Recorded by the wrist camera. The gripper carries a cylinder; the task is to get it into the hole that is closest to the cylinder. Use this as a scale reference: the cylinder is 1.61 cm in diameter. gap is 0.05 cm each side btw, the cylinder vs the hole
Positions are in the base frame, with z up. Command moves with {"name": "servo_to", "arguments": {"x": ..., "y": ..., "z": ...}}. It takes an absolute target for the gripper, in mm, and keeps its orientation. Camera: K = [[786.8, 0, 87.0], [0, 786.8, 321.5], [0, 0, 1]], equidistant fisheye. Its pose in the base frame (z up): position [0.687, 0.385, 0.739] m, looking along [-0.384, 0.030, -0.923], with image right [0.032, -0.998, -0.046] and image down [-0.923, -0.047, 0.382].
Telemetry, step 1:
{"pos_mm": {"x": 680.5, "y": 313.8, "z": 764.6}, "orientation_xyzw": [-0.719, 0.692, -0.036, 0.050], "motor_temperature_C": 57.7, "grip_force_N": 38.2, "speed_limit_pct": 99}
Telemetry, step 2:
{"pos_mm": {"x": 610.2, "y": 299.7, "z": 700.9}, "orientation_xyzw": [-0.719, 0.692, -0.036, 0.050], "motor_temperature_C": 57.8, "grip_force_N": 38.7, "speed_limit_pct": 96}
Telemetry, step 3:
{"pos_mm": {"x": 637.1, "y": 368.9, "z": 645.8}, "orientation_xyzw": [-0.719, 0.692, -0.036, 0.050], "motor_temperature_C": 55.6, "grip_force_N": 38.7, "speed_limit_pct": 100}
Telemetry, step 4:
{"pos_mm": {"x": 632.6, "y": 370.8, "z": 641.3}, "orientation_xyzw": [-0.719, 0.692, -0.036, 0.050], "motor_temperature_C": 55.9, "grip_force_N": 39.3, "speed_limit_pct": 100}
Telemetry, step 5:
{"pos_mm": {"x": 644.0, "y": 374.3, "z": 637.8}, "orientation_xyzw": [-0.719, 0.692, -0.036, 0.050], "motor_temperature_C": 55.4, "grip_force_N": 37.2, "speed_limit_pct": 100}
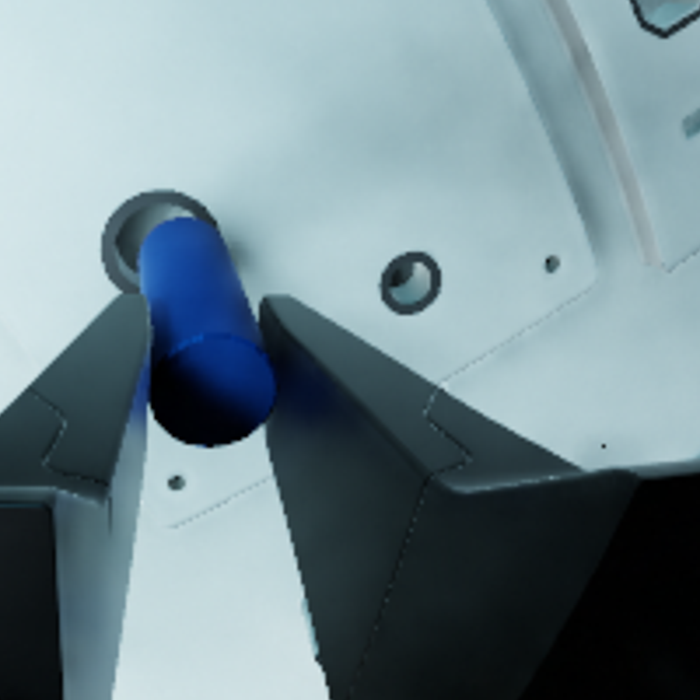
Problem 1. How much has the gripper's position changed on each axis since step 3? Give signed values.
{"x": 6.9, "y": 5.4, "z": -8.0}

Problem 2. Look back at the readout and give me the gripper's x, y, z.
{"x": 644.0, "y": 374.3, "z": 637.8}

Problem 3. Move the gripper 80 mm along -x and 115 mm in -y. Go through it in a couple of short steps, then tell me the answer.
Now at {"x": 644.0, "y": 374.3, "z": 637.8}
Move by {"x": -80.0, "y": -115.0, "z": 0.0}
x: 644.0 - 80.0 = 564.0
y: 374.3 - 115.0 = 259.3
z: 637.8 + 0.0 = 637.8
Final answer: {"name": "servo_to", "arguments": {"x": 564.0, "y": 259.3, "z": 637.8}}
